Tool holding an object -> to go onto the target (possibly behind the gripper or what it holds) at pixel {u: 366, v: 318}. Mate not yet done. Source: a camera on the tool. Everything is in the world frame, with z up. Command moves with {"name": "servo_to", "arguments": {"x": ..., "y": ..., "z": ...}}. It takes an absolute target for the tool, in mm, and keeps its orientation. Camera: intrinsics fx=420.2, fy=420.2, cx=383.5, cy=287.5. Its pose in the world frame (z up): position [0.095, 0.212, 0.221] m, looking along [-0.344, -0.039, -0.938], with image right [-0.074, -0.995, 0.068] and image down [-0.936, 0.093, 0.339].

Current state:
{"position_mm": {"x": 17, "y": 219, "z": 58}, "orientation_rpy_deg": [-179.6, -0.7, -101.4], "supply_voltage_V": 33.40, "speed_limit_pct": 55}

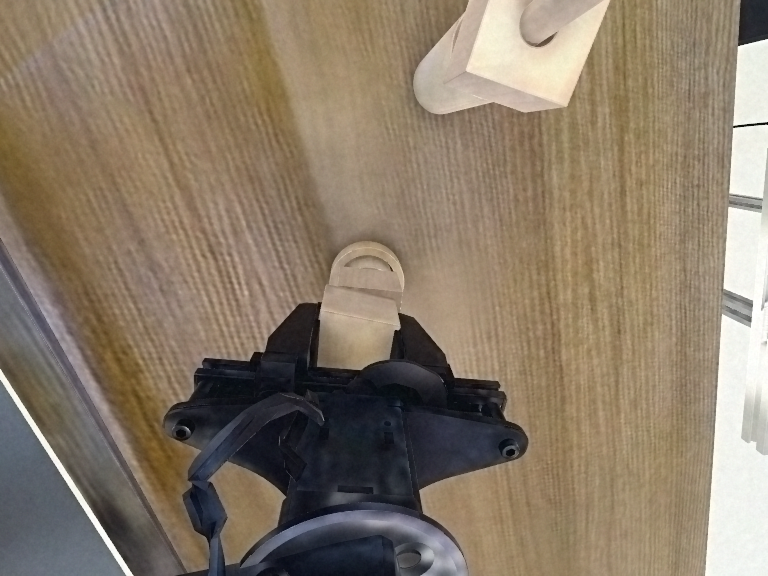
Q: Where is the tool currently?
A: {"x": 17, "y": 219, "z": 58}
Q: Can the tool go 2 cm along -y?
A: {"name": "servo_to", "arguments": {"x": 17, "y": 199, "z": 58}}
